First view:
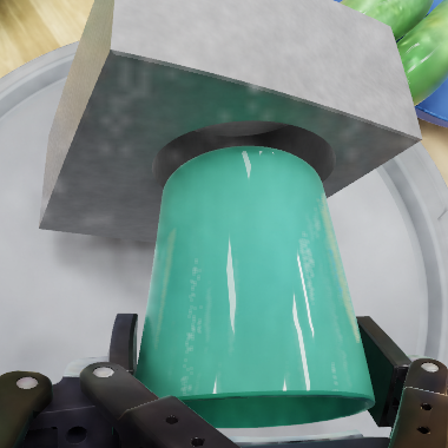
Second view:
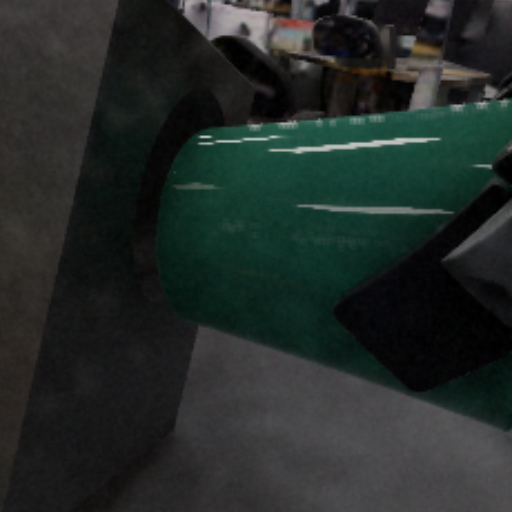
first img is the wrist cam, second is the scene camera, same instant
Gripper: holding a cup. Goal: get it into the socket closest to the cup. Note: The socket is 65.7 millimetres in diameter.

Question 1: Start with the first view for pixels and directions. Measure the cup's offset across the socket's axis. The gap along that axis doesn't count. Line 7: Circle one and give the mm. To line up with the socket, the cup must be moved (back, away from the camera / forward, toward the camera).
Forward, toward the camera, 7 mm
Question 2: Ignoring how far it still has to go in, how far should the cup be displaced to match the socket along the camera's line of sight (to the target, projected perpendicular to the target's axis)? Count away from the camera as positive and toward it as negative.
-7 mm
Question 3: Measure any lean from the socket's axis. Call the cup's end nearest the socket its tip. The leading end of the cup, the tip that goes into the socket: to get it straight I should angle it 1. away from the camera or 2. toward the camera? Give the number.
2
